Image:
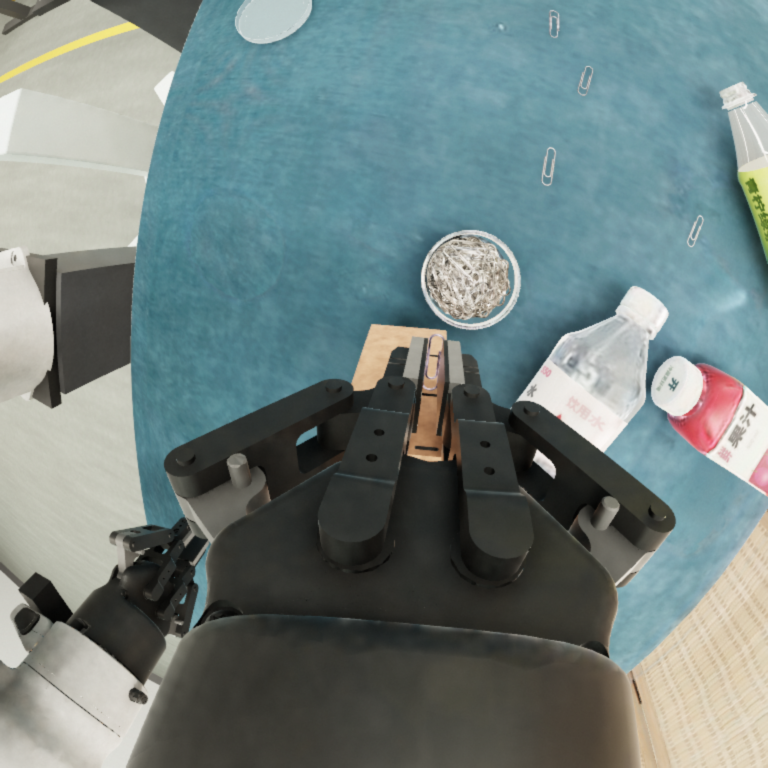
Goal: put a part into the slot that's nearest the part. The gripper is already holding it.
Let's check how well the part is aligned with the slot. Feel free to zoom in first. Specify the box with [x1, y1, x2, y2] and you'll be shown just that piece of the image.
[390, 310, 490, 410]
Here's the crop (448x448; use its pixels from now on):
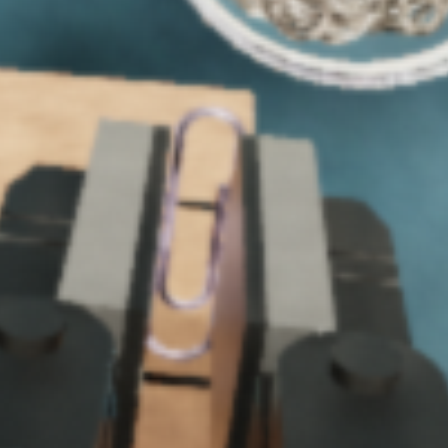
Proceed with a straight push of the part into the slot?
Yes. It's lined up and straight, so slide it straight in.
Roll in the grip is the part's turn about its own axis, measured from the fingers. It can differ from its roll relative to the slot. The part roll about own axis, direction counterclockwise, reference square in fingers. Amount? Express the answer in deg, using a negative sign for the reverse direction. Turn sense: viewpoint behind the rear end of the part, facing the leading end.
0.8
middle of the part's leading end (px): (175, 359)
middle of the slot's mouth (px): (177, 380)
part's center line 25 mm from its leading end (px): (204, 143)
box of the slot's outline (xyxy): [136, 371, 218, 388]
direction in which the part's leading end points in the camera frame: [-0.04, 0.80, 0.60]
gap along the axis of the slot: 2.5 mm
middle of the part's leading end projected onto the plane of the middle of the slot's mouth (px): (173, 379)
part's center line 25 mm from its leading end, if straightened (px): (199, 141)
